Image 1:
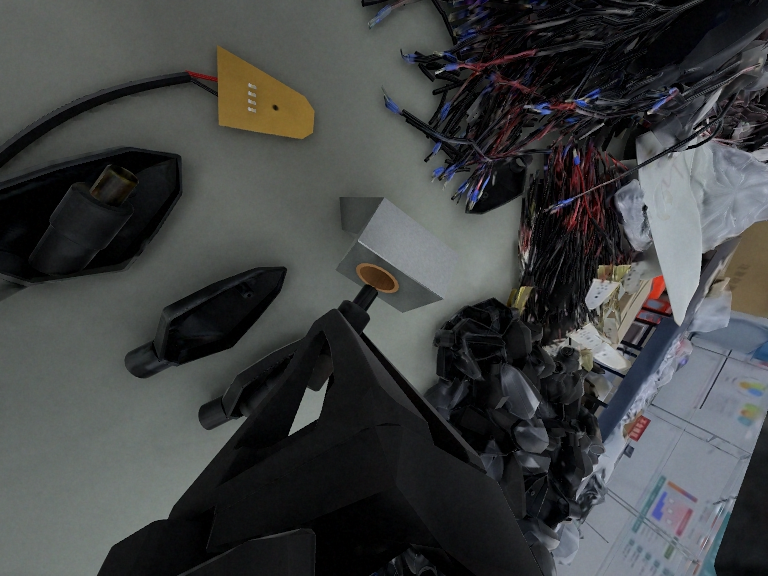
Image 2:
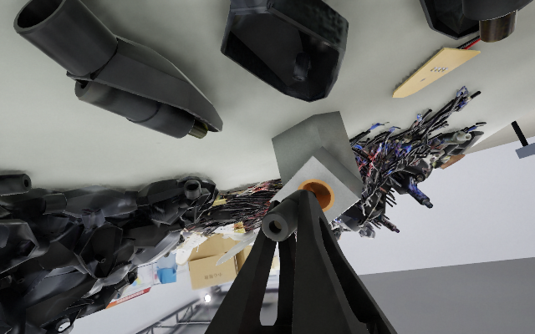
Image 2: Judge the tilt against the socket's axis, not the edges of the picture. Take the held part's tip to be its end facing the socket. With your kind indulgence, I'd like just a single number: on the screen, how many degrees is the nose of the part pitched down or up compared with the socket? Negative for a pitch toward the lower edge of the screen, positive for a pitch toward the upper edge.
-9°

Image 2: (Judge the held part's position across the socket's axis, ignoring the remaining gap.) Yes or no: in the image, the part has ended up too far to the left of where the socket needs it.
Yes

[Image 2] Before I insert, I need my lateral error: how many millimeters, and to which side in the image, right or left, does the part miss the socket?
2 mm, left

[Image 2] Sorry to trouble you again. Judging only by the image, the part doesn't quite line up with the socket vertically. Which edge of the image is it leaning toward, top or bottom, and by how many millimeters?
Top, 1 mm

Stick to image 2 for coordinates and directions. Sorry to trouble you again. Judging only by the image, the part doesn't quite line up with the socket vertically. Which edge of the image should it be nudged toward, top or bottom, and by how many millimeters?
Bottom, 1 mm

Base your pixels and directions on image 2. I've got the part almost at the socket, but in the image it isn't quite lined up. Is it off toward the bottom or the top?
top

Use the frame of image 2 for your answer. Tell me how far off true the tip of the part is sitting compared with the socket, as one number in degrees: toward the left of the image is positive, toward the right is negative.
-2°
